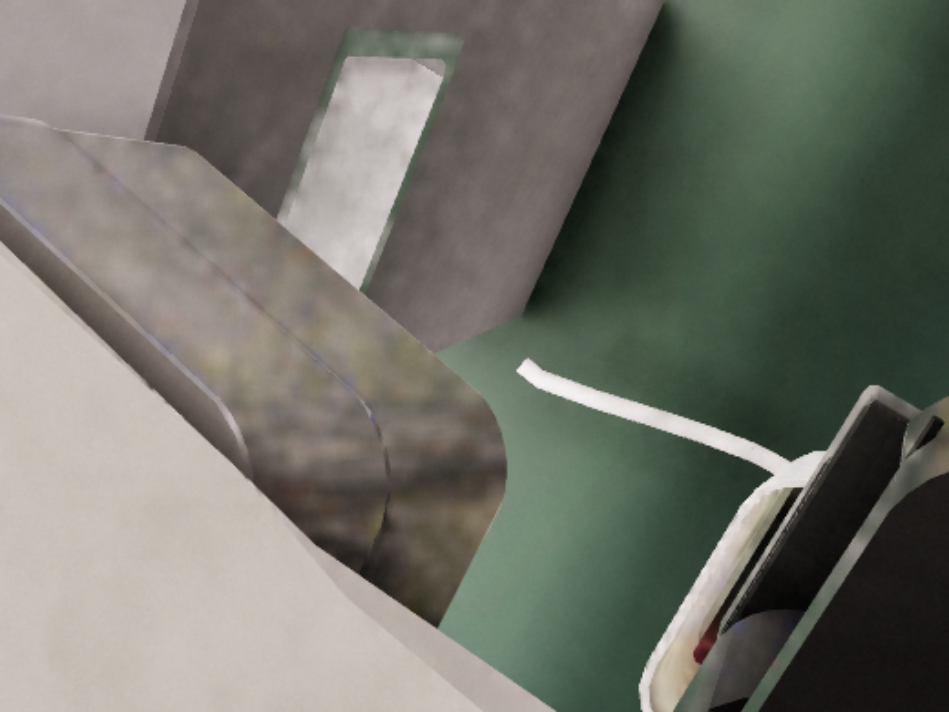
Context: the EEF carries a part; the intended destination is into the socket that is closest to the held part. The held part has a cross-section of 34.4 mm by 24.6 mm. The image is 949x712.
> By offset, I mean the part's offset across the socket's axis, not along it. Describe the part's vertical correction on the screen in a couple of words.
Move it up
